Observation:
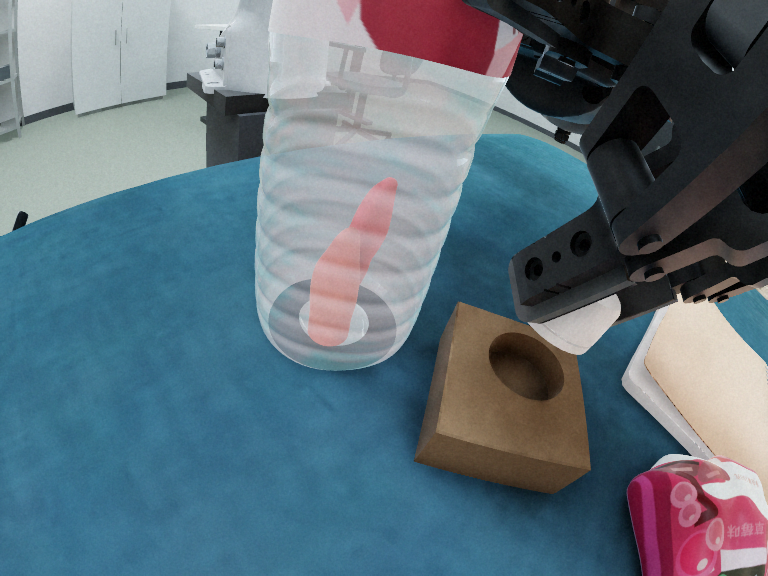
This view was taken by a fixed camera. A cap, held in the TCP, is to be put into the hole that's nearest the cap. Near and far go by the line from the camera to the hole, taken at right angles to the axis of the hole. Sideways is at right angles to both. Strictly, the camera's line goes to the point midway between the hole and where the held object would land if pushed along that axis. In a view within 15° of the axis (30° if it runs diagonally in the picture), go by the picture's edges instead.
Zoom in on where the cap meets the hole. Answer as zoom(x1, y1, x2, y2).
zoom(440, 270, 600, 430)
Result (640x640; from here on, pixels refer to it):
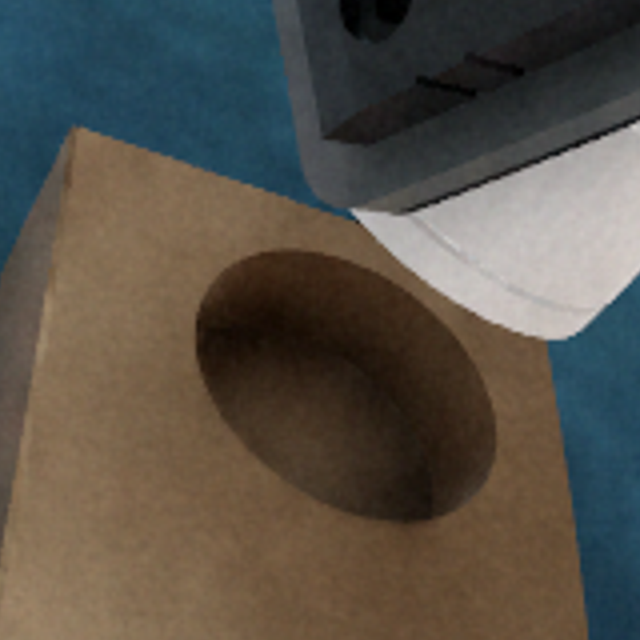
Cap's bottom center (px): [447, 205]
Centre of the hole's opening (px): [351, 379]
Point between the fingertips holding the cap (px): [518, 93]
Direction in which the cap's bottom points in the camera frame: [-0.39, 0.72, 0.57]
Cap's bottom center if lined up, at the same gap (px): [467, 223]
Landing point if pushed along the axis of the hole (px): [333, 362]
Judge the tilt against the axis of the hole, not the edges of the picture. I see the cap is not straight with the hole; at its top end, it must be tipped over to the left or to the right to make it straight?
It must be tipped to the left.
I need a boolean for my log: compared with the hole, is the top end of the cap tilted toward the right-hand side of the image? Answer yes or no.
yes
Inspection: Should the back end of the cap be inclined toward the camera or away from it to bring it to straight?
The back end should be inclined 9° toward the camera.
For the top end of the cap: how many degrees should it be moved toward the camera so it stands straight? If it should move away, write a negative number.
+9°
